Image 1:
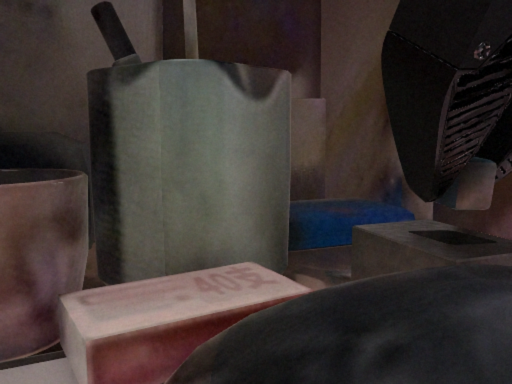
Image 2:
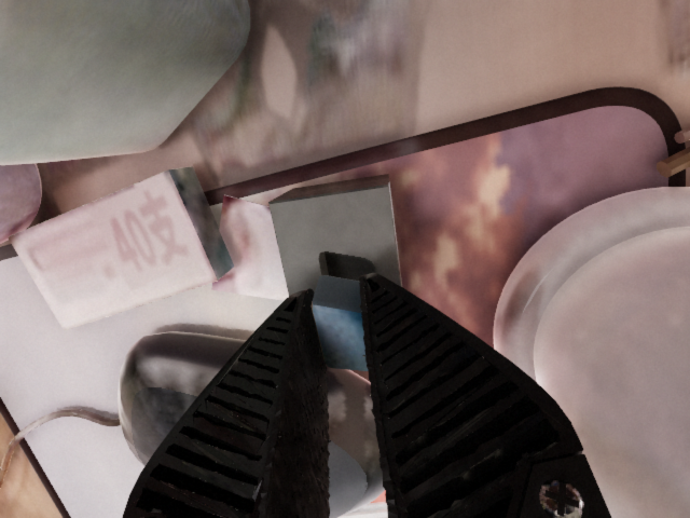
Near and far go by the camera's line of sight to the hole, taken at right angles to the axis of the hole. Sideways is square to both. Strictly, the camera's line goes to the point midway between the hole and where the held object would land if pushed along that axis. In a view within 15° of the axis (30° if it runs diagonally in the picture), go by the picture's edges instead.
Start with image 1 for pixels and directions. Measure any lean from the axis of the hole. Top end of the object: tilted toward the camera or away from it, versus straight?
Toward
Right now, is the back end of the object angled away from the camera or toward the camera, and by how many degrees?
Toward the camera, 4 degrees
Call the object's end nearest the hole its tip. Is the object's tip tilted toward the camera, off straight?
No.
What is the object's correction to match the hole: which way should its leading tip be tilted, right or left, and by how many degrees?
Right, 5 degrees
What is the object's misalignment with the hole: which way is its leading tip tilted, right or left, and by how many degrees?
Left, 5 degrees
